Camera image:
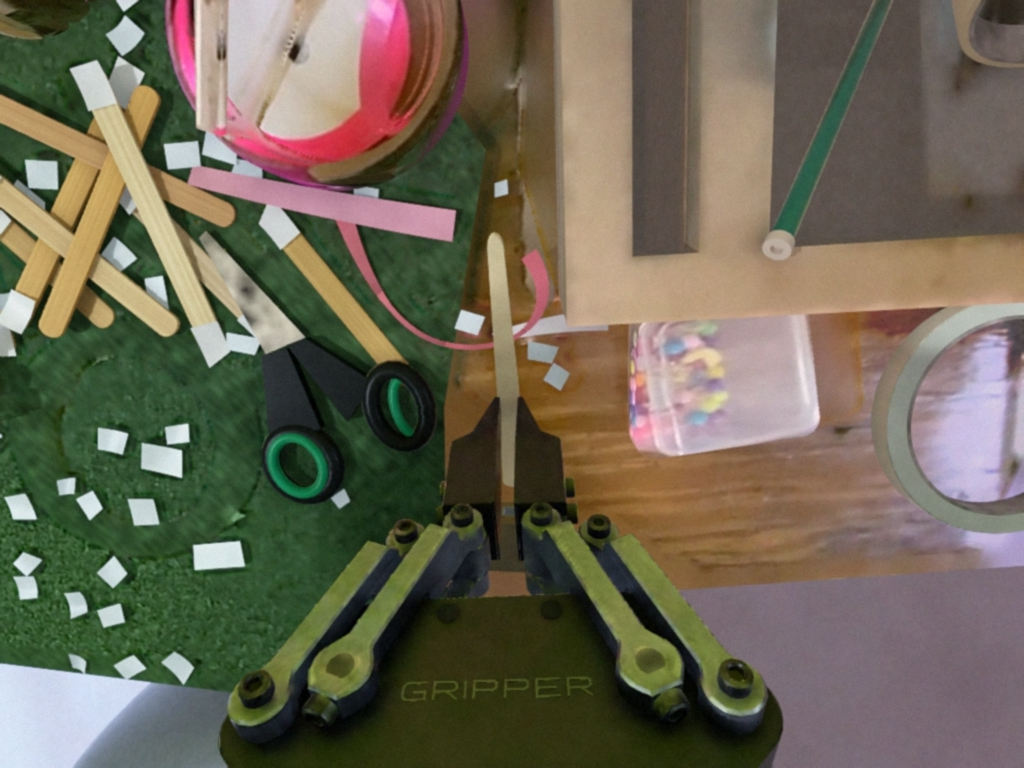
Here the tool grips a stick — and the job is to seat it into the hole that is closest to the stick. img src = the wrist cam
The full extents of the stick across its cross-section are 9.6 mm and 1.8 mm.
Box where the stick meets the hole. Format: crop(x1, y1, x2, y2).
crop(410, 380, 560, 530)
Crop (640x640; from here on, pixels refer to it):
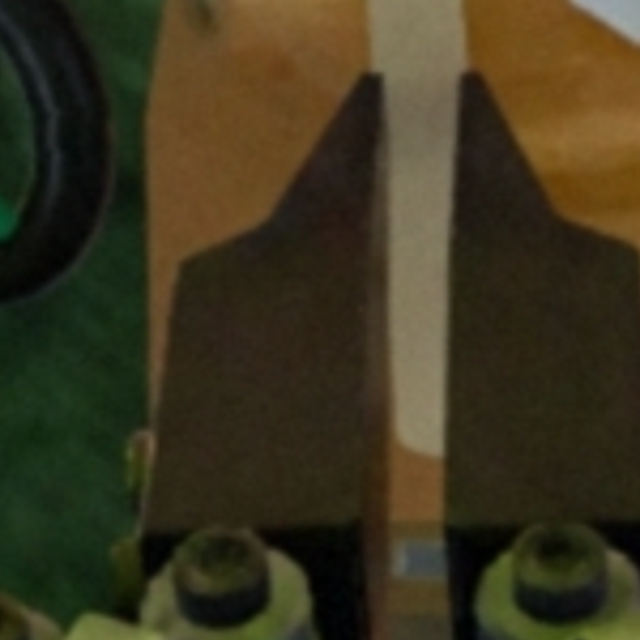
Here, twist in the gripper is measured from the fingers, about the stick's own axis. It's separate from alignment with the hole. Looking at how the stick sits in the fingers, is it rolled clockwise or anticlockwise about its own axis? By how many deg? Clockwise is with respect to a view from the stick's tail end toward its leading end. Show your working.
Across its leading end, its midline runs from x=411, y=451 to x=493, y=448
Square in the fingers, that would run from x=411, y=451 to x=493, y=448
So it's rolled about 0°
So: 0°
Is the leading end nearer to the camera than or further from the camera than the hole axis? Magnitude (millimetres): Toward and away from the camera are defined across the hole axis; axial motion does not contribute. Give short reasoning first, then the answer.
Leading end at x=452, y=449, hole at x=462, y=561
Gap along the axis ≈ 13.6 mm
Pushed straight in, it lands at x=461, y=545
Its miss has a component of 16.1 px further from the camera
Scale that way ≈ 8.62 px/mm
Offset = 16.1 / 8.62 = 1.9 mm
So: Further, 1.9 mm
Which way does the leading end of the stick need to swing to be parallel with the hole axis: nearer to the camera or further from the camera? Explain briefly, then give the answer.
If it were straight, the stick would be seen about 40° from end-on
It's seen about 35° from end-on
Its tail end leans 40 - 35 = 5° nearer to the camera, so its leading end points further from the camera
So: Nearer
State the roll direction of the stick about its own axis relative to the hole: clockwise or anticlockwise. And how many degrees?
Anticlockwise, 6°
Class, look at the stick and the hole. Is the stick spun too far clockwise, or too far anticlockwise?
anticlockwise
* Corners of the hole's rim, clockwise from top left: x=402, y=542, x=526, y=546, x=523, y=579, x=398, y=575
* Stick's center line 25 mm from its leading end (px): x=437, y=275
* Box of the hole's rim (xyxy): [398, 542, 526, 579]
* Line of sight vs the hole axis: 38°
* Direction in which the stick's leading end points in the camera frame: [0.05, 0.70, 0.72]
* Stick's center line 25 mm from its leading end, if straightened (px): x=435, y=254
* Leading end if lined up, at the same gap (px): x=454, y=465
